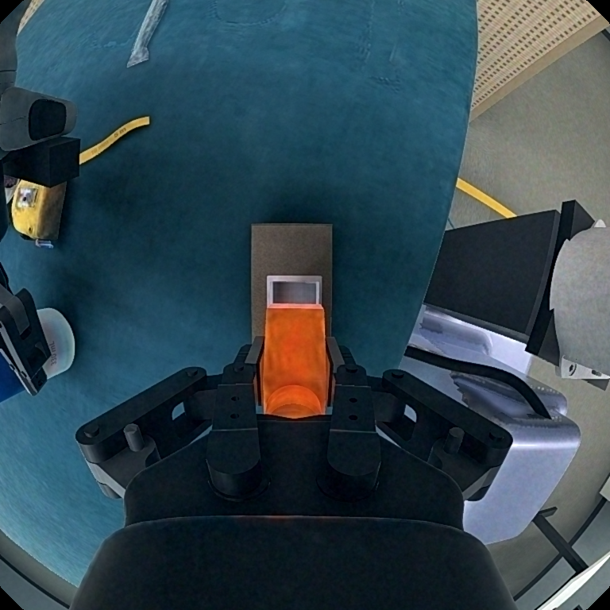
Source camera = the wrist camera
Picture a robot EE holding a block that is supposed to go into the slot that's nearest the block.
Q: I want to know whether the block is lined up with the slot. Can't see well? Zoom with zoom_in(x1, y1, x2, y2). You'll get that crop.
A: zoom_in(190, 210, 400, 420)
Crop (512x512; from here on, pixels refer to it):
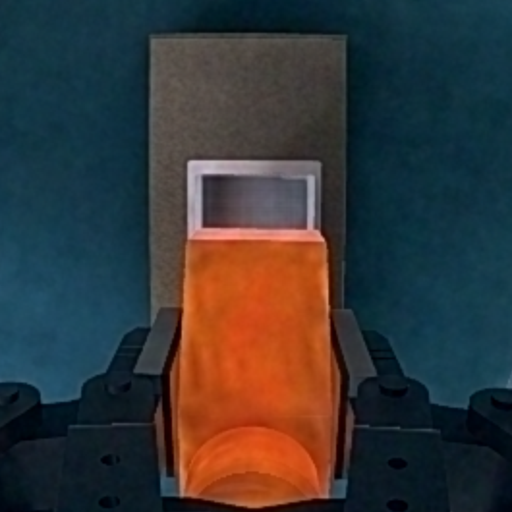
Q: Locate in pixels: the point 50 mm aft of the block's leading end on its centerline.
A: (254,434)
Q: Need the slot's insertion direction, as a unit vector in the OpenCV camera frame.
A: [-0.03, -0.13, 0.99]
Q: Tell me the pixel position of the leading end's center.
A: (255,352)
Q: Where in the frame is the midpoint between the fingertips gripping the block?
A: (255,360)
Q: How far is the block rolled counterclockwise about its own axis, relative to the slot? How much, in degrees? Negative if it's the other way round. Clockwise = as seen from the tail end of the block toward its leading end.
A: 0
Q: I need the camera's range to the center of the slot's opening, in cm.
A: 18.1 cm
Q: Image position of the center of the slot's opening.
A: (254,295)
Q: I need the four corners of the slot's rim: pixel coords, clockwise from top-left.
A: (194,174), (314,175), (310,406), (198,406)
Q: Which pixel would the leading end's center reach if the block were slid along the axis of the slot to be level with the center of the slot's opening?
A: (255,338)
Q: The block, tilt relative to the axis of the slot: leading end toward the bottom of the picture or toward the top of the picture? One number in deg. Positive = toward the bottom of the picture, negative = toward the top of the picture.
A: 0
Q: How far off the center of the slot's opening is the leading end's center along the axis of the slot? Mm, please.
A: Hard to tell when looking along the axis: probably 0 to 19 mm. A side view would settle it.
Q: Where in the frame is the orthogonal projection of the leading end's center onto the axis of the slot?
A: (254,306)
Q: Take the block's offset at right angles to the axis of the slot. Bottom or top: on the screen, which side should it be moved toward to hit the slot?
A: top
